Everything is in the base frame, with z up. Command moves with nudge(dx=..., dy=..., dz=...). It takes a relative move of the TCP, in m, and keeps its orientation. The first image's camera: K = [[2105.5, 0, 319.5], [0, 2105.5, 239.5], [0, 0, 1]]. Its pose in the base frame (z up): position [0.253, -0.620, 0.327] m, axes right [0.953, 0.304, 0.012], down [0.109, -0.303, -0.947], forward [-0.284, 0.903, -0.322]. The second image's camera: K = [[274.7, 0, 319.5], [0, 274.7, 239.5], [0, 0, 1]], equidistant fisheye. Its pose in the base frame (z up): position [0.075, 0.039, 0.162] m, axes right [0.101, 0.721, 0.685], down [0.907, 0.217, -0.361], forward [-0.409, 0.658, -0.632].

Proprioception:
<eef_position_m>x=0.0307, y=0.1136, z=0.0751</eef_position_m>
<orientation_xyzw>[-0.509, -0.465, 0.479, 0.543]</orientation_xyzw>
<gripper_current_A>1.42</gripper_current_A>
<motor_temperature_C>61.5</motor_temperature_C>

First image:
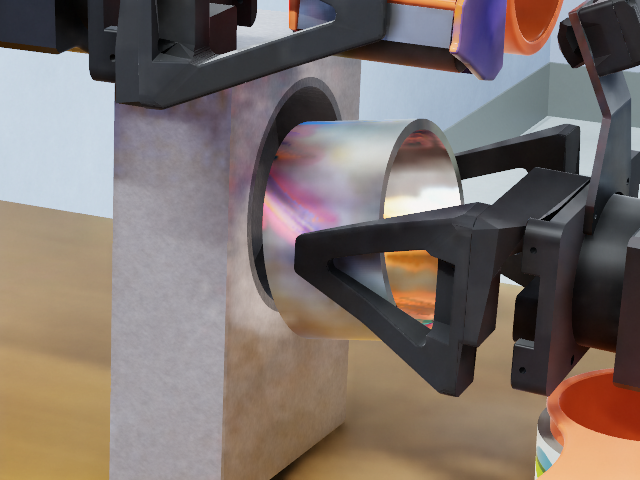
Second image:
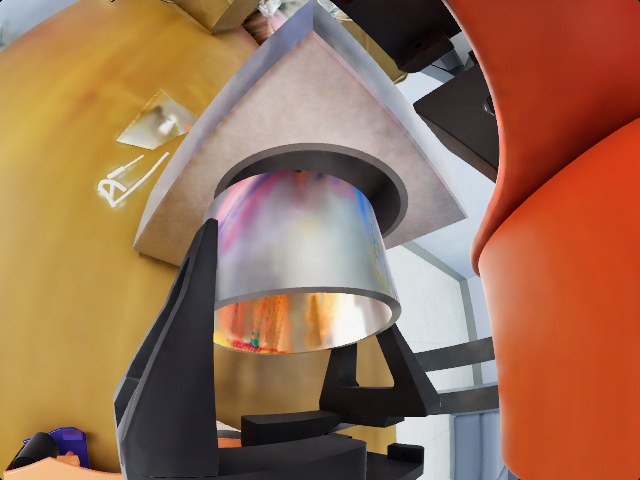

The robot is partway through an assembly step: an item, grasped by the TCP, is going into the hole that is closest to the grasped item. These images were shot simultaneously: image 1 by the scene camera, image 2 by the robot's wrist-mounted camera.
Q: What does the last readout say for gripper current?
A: 1.42 A
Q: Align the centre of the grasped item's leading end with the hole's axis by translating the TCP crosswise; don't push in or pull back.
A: nudge(dx=0.0003, dy=0.0028, dz=0.0125)
